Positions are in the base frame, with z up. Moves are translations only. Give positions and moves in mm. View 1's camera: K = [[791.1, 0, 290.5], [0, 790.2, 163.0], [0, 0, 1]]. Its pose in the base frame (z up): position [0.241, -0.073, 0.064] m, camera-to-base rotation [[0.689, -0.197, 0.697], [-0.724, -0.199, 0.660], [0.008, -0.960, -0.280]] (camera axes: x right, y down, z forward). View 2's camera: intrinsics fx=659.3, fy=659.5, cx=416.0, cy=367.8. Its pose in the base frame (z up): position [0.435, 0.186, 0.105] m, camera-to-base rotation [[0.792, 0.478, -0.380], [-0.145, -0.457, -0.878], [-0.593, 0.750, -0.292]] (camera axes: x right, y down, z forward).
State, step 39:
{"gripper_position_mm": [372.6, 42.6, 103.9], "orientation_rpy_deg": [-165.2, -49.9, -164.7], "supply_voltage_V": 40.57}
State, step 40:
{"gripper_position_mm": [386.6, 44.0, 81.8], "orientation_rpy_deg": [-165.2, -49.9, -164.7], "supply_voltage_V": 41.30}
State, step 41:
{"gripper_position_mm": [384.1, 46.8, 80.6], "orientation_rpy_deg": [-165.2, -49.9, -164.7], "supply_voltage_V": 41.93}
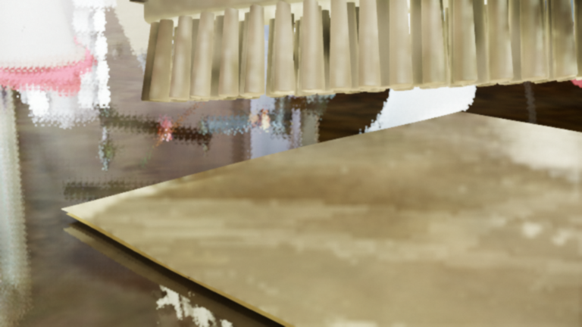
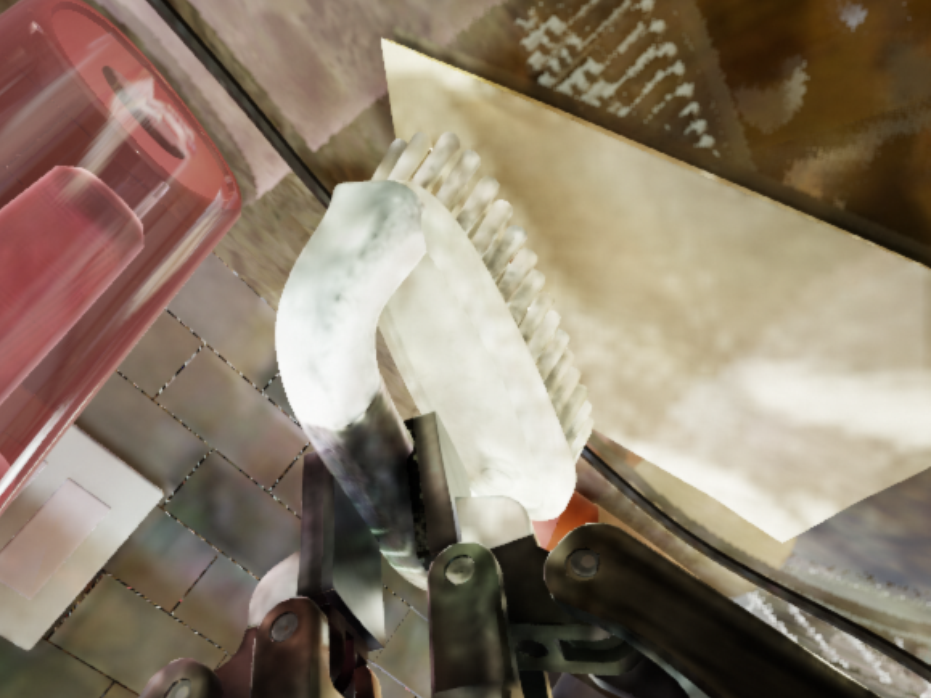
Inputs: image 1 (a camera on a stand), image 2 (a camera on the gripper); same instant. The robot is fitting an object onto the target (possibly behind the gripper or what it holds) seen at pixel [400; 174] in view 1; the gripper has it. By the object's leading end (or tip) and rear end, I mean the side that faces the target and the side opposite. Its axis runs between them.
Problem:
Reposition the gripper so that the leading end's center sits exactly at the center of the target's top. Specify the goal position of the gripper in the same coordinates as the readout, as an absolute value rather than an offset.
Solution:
[406.6, 49.6, 55.5]

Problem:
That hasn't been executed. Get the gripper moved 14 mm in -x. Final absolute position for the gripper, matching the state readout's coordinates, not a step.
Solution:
[370.1, 46.8, 80.6]
